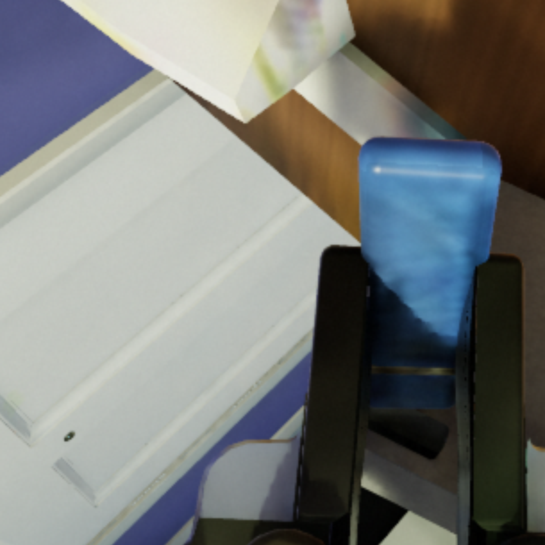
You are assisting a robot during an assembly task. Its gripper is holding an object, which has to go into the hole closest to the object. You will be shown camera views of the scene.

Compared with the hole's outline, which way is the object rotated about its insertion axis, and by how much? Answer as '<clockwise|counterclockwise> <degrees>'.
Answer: counterclockwise 27

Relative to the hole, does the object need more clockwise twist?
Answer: Yes.

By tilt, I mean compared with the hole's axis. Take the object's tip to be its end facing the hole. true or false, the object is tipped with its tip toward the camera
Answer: true

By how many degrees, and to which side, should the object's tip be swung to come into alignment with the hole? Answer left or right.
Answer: 2 degrees, left

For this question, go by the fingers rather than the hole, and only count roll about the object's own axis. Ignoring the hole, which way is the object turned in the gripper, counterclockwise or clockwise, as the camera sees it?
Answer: It's turned counterclockwise in the gripper.
